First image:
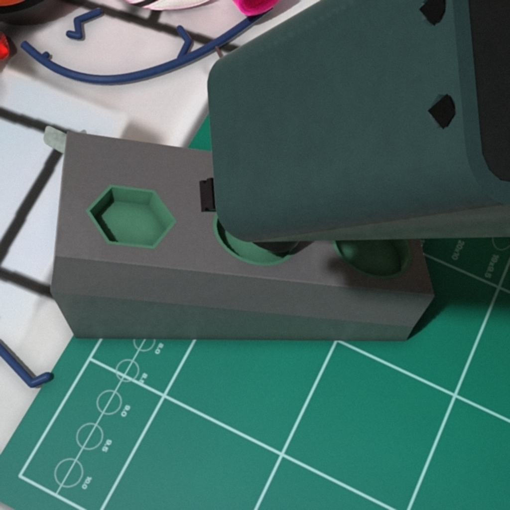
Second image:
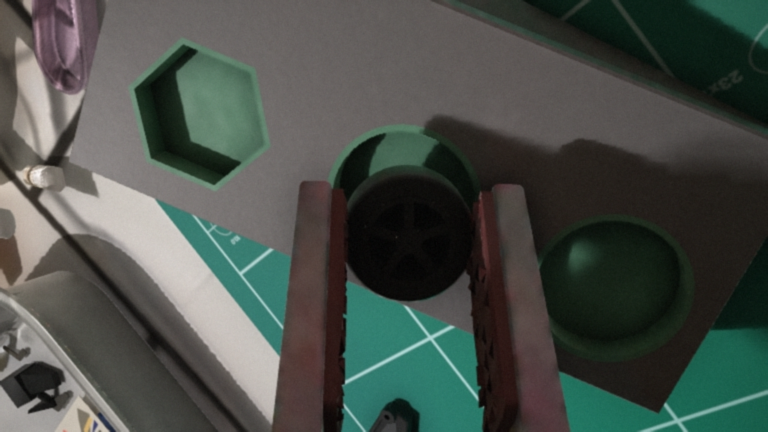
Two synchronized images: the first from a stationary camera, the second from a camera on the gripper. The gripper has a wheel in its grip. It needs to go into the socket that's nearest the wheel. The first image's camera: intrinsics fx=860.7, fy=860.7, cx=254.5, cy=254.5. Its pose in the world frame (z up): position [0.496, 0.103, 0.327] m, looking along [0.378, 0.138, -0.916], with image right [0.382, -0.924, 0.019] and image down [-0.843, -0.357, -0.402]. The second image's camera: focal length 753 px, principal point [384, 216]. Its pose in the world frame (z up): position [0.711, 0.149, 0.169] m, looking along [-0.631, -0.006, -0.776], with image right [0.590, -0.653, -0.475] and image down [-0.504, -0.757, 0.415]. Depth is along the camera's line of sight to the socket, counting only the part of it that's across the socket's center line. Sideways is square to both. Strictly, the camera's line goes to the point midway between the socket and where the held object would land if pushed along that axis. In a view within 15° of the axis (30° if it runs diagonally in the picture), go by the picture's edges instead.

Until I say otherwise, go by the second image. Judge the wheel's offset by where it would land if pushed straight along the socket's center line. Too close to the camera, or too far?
Too far.
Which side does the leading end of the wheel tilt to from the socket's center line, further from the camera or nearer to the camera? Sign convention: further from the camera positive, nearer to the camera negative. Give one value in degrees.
7
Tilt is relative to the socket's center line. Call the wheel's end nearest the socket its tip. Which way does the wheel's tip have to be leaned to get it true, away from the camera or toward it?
Toward
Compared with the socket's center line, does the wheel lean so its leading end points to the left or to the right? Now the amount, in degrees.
Left, 9°
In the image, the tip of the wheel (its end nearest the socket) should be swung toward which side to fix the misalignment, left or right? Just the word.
right
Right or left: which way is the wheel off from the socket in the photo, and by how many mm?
Right, 2.4 mm
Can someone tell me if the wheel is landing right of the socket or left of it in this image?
It's landing right of it.
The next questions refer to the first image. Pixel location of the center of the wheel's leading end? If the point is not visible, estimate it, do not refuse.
[266, 228]
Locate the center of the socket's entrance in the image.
[256, 230]
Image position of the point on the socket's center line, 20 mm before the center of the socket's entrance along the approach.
[271, 192]
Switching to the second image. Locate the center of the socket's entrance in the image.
[402, 202]
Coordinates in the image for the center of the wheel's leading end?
[405, 225]
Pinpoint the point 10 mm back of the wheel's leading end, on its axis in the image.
[408, 239]
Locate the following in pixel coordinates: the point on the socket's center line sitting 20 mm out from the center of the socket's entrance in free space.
[386, 234]
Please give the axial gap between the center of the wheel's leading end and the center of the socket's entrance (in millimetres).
4.7 mm
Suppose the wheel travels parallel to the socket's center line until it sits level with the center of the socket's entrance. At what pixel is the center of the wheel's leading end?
[408, 218]
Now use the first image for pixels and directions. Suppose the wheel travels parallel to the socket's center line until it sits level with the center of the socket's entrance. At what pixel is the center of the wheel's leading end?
[262, 237]
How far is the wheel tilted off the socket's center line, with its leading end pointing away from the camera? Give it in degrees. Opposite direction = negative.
-10
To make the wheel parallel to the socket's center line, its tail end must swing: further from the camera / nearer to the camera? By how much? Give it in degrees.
Nearer, 10°
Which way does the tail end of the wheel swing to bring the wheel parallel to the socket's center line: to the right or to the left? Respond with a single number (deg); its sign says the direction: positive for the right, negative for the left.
-6
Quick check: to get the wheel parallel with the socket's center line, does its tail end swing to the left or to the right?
Left
